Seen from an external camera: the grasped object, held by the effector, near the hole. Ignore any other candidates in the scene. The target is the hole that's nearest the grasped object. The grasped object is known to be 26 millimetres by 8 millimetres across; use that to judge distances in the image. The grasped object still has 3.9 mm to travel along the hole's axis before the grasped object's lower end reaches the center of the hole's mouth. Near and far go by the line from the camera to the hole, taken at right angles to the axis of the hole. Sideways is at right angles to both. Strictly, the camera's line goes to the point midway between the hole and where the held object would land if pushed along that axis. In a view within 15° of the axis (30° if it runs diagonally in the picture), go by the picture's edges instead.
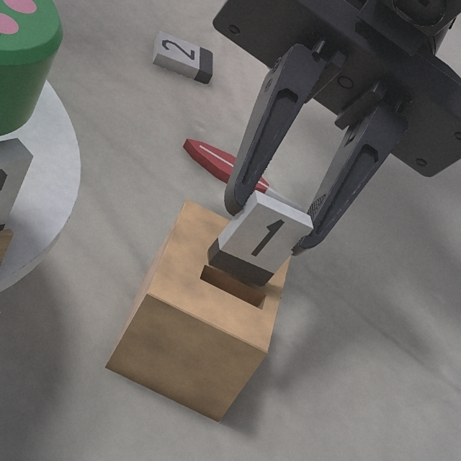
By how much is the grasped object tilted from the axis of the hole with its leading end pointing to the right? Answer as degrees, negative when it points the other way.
-6

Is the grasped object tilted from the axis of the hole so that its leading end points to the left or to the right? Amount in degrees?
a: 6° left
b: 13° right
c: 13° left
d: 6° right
a

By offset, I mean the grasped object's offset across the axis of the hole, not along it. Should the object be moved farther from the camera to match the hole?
No

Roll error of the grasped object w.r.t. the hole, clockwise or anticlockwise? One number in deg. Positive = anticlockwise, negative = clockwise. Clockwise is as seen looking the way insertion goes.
17

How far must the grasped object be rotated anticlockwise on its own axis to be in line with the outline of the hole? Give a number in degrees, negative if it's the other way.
-17

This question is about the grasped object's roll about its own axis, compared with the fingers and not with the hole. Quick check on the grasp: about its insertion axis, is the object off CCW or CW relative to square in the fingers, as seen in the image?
CCW

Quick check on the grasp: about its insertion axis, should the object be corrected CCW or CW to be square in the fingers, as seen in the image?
CW

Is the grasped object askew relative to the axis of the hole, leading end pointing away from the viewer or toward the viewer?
Toward
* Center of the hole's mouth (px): (233,287)
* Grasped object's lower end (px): (234,270)
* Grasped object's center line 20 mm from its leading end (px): (262,236)
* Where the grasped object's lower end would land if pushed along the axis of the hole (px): (229,277)
